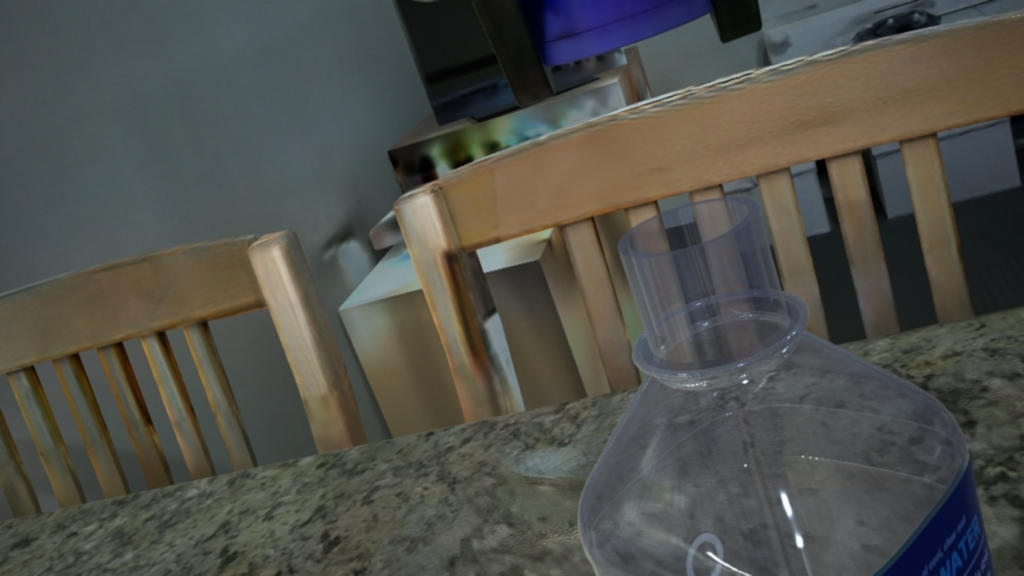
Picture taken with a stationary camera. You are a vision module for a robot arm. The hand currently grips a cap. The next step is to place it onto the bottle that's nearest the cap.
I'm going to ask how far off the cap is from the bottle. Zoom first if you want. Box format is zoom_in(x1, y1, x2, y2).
zoom_in(420, 0, 850, 430)
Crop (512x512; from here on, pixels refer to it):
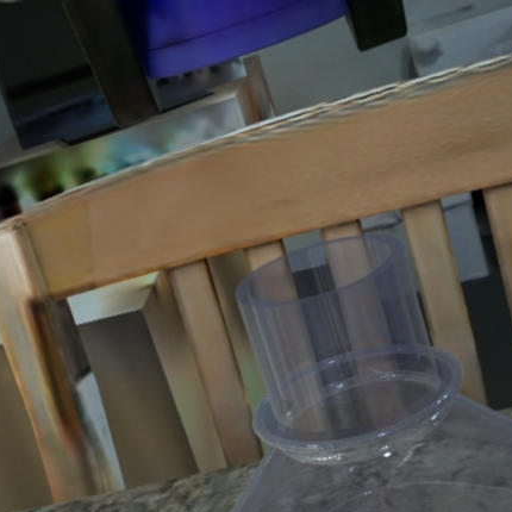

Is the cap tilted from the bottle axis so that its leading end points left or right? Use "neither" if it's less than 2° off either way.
neither

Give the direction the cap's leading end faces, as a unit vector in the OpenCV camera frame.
[0.32, 0.90, 0.28]

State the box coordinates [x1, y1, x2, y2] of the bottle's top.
[234, 234, 404, 306]

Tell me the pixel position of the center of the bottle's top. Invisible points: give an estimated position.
[317, 269]

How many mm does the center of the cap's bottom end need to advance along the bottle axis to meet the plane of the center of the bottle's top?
33 mm

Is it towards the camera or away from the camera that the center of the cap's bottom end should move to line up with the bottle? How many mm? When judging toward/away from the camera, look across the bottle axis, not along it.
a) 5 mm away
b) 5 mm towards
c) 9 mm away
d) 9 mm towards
d

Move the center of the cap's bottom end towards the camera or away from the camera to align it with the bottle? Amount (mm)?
9 mm towards

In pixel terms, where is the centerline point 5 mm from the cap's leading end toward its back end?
[239, 8]

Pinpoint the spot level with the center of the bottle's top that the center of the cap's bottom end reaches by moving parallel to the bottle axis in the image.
[312, 250]

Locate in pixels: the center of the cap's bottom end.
[249, 42]

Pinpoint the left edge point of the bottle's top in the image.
[234, 294]

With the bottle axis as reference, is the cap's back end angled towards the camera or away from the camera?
Away

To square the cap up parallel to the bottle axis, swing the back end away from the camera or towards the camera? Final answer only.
Towards

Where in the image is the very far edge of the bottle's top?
[310, 244]

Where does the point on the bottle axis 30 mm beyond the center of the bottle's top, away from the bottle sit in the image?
[258, 72]

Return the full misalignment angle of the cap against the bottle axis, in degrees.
2
